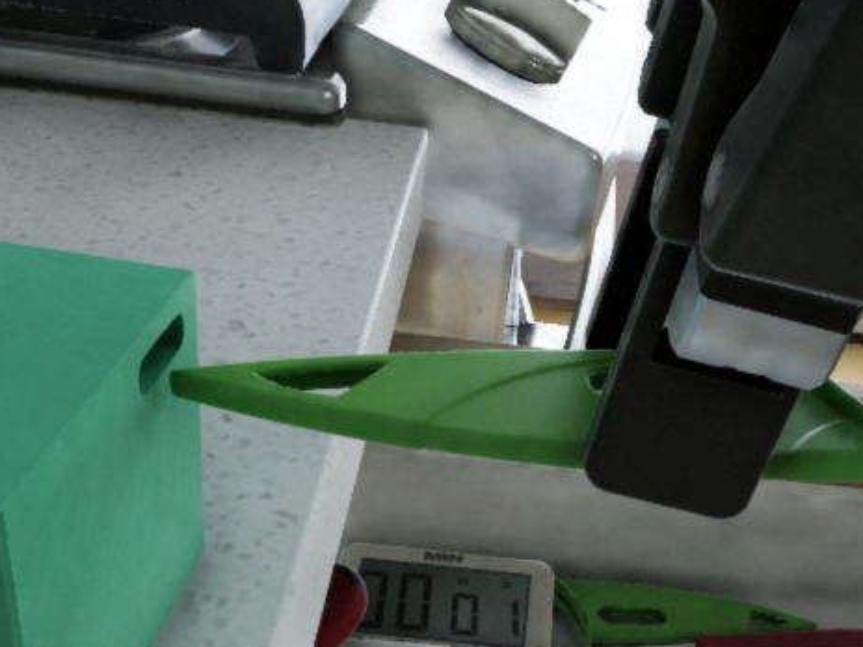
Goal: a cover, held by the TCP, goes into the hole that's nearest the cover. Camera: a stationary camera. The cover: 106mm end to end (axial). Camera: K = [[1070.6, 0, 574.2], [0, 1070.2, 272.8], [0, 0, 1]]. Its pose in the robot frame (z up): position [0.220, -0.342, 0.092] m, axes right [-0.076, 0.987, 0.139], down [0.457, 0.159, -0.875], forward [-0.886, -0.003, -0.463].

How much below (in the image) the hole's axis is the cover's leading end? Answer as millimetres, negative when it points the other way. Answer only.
3.9
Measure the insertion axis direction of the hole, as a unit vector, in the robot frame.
[0.01, -1.00, 0.00]
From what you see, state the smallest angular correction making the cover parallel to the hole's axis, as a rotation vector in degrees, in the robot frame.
[-6, 0, 0]
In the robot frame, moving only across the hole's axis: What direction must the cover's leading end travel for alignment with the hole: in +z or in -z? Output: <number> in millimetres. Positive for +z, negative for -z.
4.9
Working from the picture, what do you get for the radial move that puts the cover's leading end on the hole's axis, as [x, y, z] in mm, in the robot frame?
[0.2, 0.0, 4.9]
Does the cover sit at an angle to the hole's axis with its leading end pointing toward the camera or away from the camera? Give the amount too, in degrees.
away, 4 degrees
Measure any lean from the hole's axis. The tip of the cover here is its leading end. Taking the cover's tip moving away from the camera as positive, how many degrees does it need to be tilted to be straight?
-4°
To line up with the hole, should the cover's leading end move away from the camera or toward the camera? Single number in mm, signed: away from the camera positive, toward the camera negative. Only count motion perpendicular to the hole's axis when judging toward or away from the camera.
-3.1
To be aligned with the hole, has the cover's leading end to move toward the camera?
yes
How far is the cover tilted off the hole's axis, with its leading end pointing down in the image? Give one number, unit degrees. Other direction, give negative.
5
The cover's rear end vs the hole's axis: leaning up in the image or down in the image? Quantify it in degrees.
up, 5 degrees
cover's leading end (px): (172, 382)
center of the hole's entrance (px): (162, 353)
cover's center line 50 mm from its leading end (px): (516, 405)
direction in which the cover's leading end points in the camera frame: [-1.00, -0.06, 0.05]
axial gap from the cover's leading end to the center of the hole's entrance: 1.3 mm
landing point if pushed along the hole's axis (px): (164, 381)
